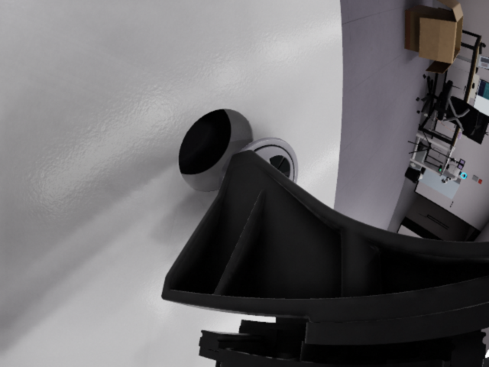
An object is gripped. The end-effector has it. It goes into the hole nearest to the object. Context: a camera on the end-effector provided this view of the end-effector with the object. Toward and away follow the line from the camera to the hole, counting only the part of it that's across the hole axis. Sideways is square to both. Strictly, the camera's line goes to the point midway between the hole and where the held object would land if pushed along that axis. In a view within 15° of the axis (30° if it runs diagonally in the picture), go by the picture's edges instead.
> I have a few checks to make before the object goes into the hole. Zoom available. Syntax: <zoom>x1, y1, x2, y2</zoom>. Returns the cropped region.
<zoom>120, 70, 330, 280</zoom>
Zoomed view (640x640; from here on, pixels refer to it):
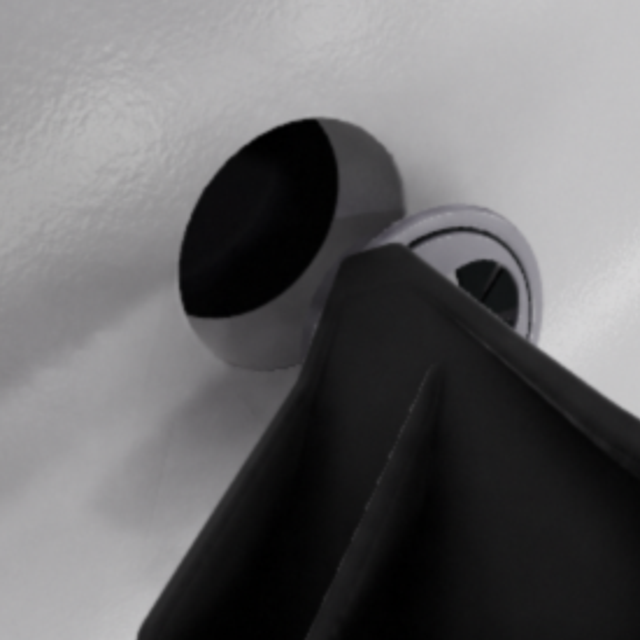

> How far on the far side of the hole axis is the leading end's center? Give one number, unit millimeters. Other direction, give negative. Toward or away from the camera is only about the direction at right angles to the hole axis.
27.0

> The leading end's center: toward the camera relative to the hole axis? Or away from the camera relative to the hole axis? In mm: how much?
away, 27.0 mm

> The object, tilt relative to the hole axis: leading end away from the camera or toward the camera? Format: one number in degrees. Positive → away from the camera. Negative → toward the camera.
7

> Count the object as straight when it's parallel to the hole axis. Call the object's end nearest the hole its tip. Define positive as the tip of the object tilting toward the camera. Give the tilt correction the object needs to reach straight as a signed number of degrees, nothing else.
7

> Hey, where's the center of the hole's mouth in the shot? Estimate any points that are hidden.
[302, 250]

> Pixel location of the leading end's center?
[396, 328]

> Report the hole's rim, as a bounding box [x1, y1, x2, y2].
[179, 117, 405, 369]

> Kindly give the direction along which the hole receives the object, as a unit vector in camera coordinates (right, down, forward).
[-0.62, -0.45, 0.64]

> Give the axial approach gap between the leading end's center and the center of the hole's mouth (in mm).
8.2 mm

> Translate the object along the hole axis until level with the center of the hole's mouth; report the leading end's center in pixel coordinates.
[372, 311]

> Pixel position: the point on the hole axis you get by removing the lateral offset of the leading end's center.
[326, 266]

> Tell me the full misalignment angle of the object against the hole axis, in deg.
7°
